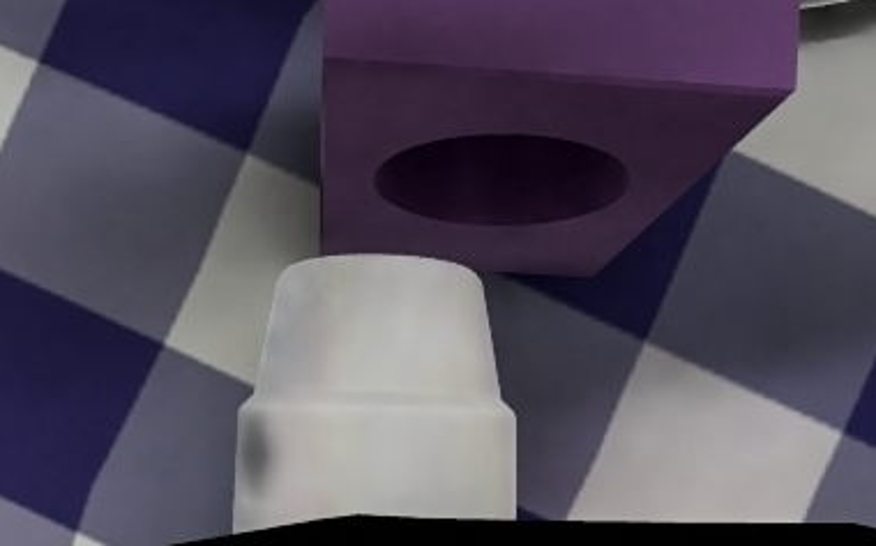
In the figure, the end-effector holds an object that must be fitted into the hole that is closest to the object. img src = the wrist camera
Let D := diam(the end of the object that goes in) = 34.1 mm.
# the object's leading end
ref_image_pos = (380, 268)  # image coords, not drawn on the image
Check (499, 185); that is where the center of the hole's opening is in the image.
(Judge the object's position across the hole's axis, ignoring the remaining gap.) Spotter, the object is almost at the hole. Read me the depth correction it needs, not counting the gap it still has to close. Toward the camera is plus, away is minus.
-7.5 mm

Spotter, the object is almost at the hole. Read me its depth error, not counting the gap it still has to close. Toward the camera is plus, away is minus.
+7.5 mm

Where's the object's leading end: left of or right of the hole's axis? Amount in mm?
16.7 mm left

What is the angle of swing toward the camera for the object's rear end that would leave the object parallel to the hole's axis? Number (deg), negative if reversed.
+5

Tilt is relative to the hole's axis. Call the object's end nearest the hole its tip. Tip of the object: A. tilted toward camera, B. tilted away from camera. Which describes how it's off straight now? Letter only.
A
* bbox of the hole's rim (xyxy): [373, 134, 631, 225]
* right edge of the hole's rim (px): (628, 188)
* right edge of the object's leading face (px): (479, 269)
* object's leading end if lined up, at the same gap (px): (495, 285)
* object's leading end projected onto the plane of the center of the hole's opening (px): (385, 164)
